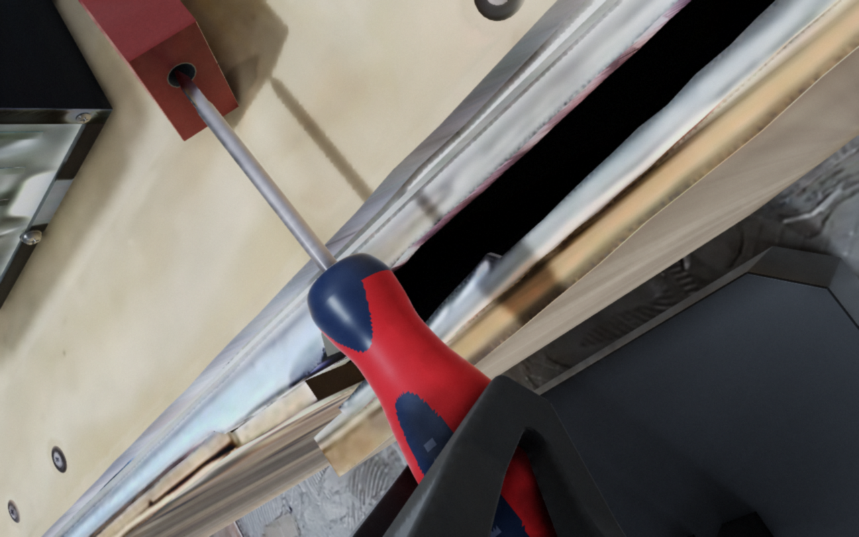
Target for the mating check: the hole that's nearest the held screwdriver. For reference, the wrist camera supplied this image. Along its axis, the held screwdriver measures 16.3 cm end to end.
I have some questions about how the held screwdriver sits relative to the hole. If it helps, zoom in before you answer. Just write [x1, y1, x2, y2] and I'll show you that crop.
[130, 10, 250, 130]
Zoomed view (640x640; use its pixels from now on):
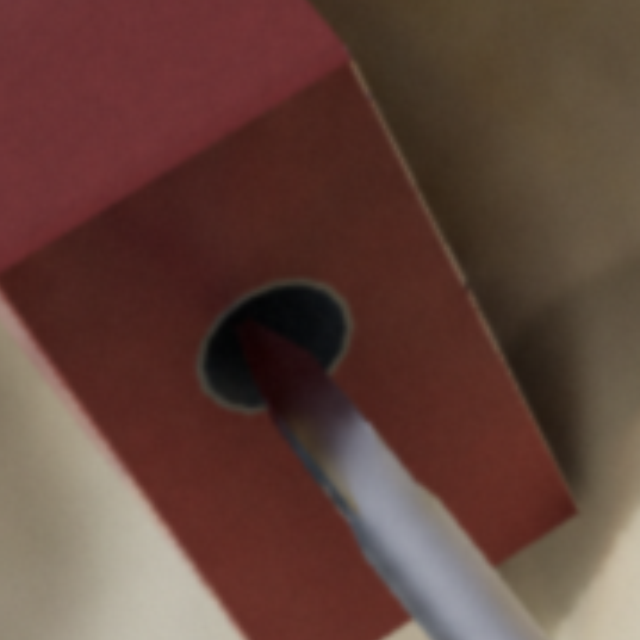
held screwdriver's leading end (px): [242, 326]
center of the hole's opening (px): [275, 346]
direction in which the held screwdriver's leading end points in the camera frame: [-0.62, -0.74, 0.25]
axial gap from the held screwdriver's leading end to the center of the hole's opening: 0.9 mm
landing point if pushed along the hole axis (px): [233, 314]

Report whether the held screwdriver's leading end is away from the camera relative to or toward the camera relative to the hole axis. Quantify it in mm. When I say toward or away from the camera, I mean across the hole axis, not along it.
toward, 3.6 mm

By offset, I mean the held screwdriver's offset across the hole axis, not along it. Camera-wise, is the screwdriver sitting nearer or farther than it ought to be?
nearer

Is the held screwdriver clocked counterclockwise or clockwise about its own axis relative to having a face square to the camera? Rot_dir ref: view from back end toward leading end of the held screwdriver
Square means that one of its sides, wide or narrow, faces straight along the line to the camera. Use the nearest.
clockwise

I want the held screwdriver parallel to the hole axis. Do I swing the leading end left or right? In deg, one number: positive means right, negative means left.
0
